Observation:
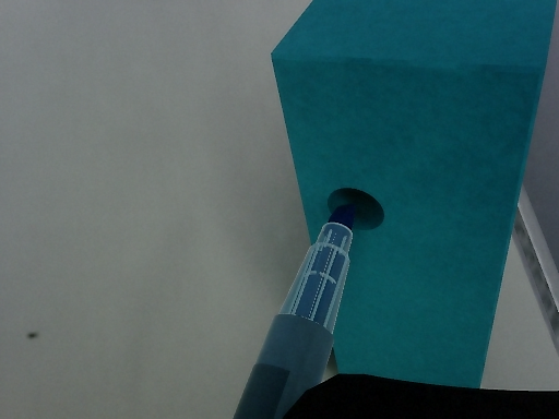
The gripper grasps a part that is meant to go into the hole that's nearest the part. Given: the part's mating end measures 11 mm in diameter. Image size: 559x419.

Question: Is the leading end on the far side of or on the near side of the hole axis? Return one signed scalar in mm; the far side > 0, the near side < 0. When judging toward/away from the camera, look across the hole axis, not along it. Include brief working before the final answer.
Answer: Leading end at (346, 205), hole at (355, 209)
Gap along the axis ≈ 0.4 mm
Pushed straight in, it lands at (347, 204)
Its miss has a component of 2.0 px to the near side
Scale that way ≈ 3.29 px/mm
Offset = 2.0 / 3.29 = 0.6 mm
Answer: -0.6
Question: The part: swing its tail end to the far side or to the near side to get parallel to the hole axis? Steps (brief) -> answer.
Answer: If it were straight, the part would be seen about 50° from end-on
It's seen about 56° from end-on
Its tail end leans 56 - 50 = 6° to the far side, so its leading end points to the near side
Answer: near side
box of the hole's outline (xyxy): [327, 187, 384, 230]
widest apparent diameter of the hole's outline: 60 px
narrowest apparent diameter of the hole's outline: 38 px
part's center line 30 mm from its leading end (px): (297, 346)
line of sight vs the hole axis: 50°
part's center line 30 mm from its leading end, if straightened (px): (287, 334)
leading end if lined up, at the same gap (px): (354, 211)
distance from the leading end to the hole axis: 1.9 mm
